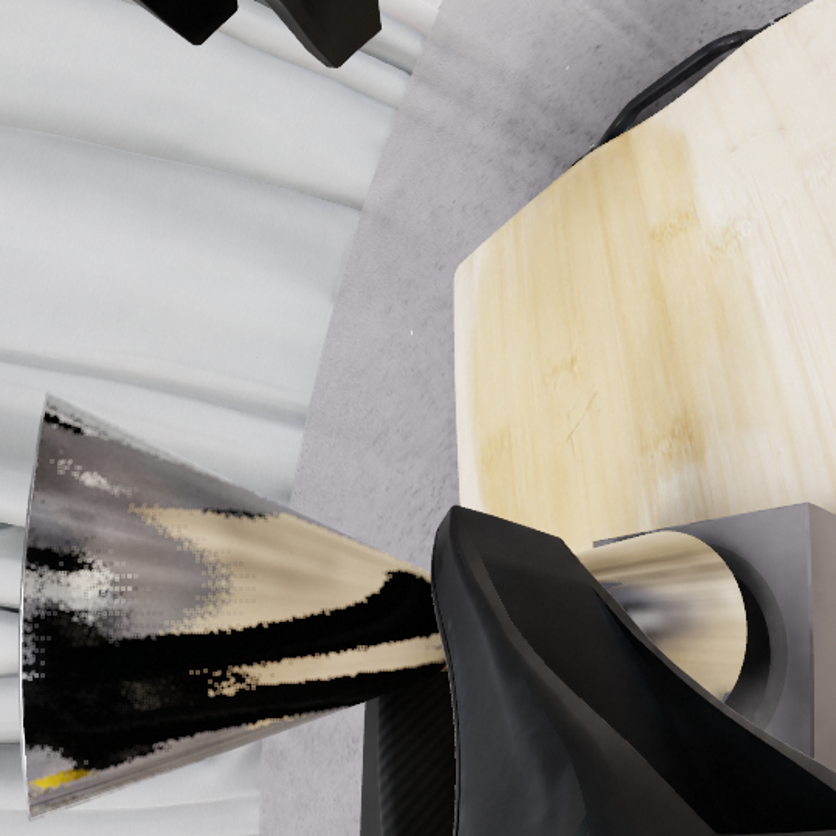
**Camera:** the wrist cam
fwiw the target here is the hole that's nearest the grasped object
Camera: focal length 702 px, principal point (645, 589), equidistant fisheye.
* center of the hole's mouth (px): (686, 656)
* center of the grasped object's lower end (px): (659, 632)
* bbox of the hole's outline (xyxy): [615, 561, 770, 753]
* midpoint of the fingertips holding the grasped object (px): (454, 588)
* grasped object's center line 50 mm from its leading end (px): (458, 626)
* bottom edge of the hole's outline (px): (679, 752)
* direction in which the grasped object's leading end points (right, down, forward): [0.63, 0.06, 0.77]
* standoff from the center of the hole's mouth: 13 mm
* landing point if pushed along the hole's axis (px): (698, 636)
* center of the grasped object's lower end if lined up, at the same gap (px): (647, 654)
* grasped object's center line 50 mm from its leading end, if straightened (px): (454, 611)

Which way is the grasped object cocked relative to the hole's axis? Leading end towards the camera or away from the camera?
away

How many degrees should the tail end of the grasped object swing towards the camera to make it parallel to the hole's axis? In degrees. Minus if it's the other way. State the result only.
-2

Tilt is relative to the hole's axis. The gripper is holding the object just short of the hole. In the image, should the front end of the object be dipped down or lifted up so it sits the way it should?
down

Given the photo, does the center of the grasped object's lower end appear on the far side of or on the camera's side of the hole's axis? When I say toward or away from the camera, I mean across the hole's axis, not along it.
camera's side

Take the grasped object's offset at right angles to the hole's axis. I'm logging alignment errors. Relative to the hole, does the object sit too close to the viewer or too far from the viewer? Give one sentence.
It sits too close to the viewer.

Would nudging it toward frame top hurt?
Yes
